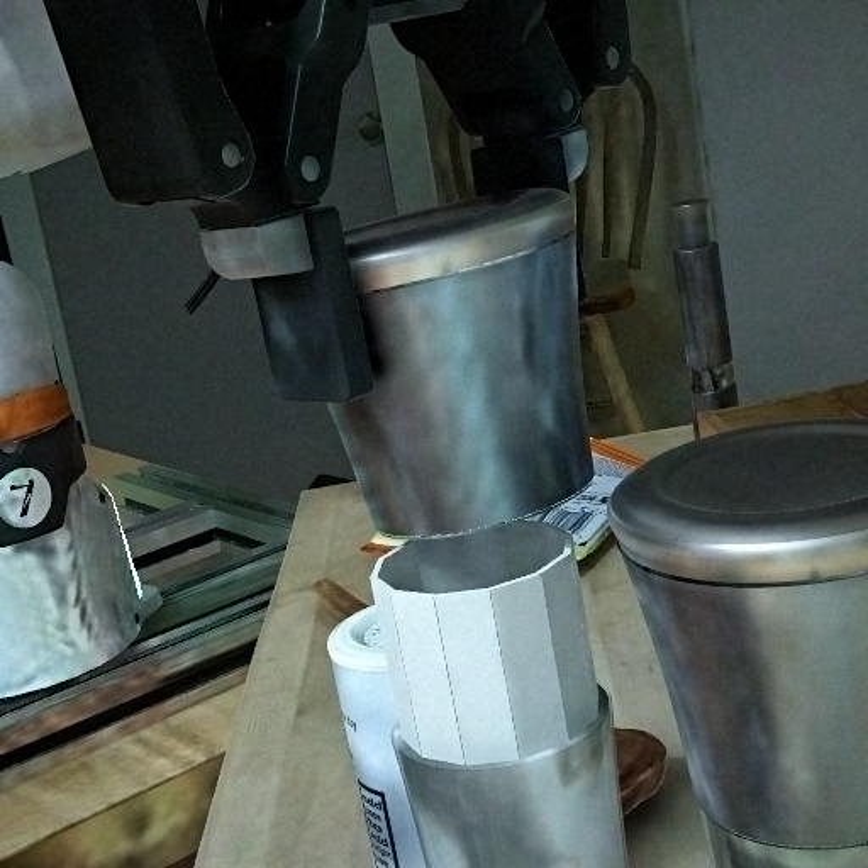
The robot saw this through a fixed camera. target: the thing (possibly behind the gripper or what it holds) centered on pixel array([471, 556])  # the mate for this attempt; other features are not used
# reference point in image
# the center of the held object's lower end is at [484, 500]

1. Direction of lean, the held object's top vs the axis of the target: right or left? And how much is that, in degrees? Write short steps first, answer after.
Leading end at [484, 500]
50 mm back along its center line: [429, 273]
If it were straight, that would be at [443, 271]
The difference has a component of 14.3 px left
At about 4.84 px/mm, that's 14.3 / 4.84 = 3.0 mm
Its top leans asin(3.0 / 50) = 3° that way, so its leading end points right
=> Left, 3 degrees
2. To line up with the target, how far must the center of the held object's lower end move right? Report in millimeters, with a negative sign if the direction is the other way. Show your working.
Leading end at [484, 500], target at [471, 556]
Gap along the axis ≈ 7.6 mm
Pushed straight on, it lands at [489, 533]
Its miss has a component of 21.9 px right
Scale that way ≈ 4.73 px/mm
Offset = 21.9 / 4.73 = 4.6 mm
=> -4.6
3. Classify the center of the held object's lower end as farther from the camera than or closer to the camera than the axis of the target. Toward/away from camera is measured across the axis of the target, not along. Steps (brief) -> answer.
Leading end at [484, 500], target at [471, 556]
Gap along the axis ≈ 7.6 mm
Pushed straight on, it lands at [489, 533]
Its miss has a component of 18.9 px farther from the camera
Scale that way ≈ 1.56 px/mm
Offset = 18.9 / 1.56 = 12.1 mm
=> Farther
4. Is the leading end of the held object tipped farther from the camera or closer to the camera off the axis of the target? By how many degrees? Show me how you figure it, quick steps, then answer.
Leading end at [484, 500]
50 mm back along its center line: [429, 273]
If it were straight, that would be at [443, 271]
The difference has a component of 2.2 px farther from the camera
At about 0.79 px/mm, that's 2.2 / 0.79 = 2.8 mm
Its top leans asin(2.8 / 50) = 3° that way, so its leading end points closer to the camera
=> Closer, 3 degrees
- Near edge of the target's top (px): [477, 592]
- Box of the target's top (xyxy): [372, 520, 572, 596]
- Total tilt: 5 degrees
